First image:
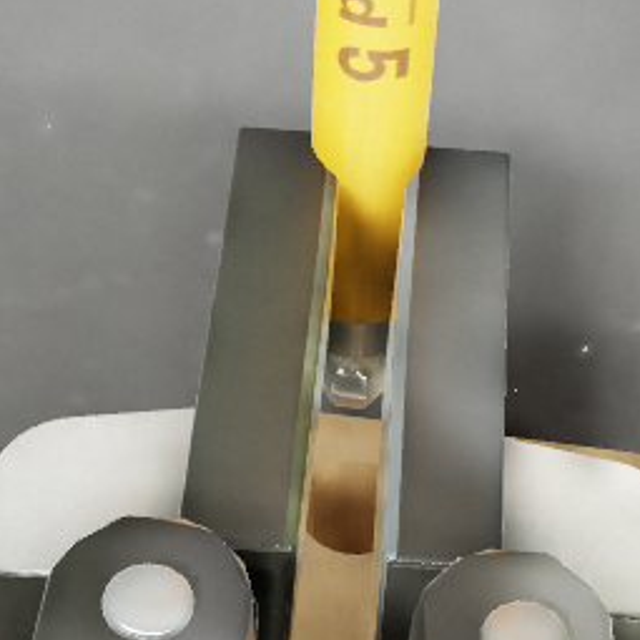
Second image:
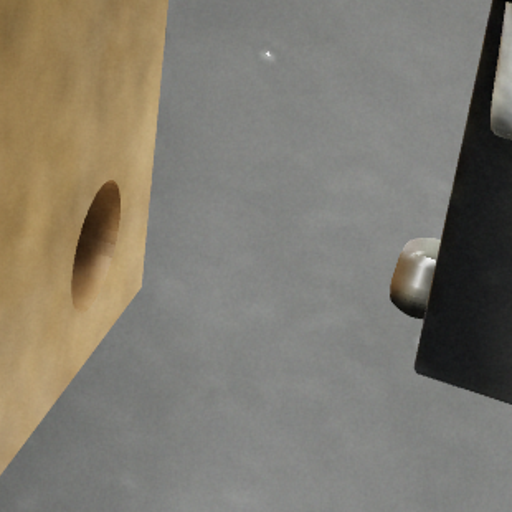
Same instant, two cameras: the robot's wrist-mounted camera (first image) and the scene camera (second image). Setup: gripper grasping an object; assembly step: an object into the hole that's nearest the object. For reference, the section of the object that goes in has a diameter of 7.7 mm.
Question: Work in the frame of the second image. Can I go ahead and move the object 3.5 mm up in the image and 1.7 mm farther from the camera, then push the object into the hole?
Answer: Not yet. That move goes the wrong way. Tilt the object's rear end 3° up in the image, pivoting on its leading end. Shift the object 3.5 mm down in the image and 1.7 mm farther from the camera. Then slide it straight in.
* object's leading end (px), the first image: [352, 389]
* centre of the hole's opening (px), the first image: [355, 506]
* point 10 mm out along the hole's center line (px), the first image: [359, 437]
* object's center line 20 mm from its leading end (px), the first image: [363, 201]
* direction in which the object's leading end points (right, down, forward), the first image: [-0.11, 0.67, 0.74]
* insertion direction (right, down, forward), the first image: [-0.10, 0.62, 0.77]
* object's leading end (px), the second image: [398, 270]
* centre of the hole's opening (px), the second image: [96, 246]
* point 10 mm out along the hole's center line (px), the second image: [231, 281]
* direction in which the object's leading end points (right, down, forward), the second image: [-0.93, -0.31, 0.17]
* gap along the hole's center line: 21.4 mm
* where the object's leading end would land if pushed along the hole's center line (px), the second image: [102, 195]
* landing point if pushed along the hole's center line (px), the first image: [345, 545]
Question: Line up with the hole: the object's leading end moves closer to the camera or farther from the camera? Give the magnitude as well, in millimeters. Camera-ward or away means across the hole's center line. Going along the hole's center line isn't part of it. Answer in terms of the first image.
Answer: 3.9 mm farther
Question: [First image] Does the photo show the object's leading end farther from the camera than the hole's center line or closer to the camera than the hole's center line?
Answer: closer
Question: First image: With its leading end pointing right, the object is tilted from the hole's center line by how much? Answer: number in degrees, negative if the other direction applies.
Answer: -1
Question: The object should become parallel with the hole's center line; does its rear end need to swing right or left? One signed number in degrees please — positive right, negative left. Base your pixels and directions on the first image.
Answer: -1
